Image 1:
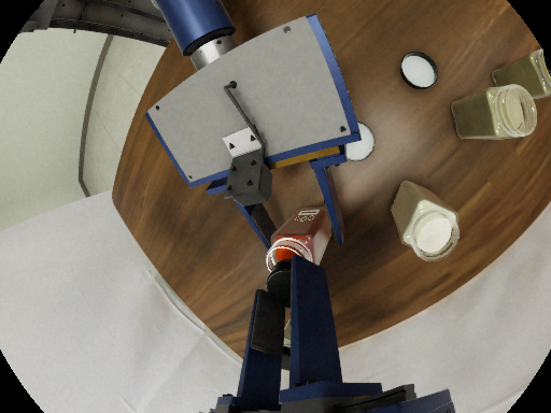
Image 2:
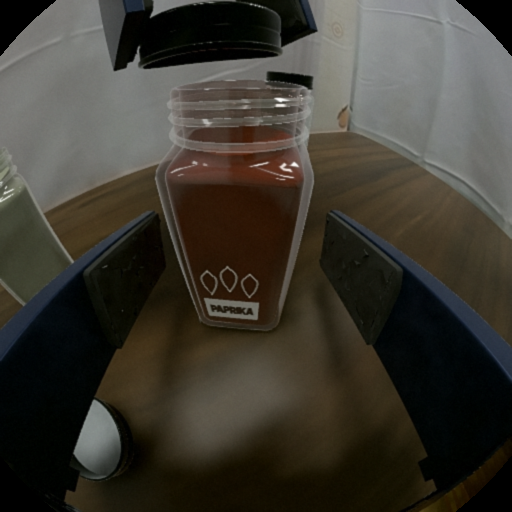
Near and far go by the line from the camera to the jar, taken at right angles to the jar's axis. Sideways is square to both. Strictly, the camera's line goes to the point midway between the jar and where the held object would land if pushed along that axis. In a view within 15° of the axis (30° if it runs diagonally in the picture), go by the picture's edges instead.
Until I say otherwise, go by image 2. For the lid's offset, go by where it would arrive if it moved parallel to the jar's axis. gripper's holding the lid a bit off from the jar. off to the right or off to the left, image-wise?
to the left
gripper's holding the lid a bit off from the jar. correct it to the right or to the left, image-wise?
to the right
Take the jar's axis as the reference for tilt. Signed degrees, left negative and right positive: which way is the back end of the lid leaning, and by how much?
-2°
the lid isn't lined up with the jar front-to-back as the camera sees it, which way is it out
back, away from the camera
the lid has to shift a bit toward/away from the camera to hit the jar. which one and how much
toward, 10 mm
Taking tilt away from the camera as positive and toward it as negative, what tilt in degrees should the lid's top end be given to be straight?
-2°
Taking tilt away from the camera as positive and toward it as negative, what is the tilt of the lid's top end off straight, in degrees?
+2°
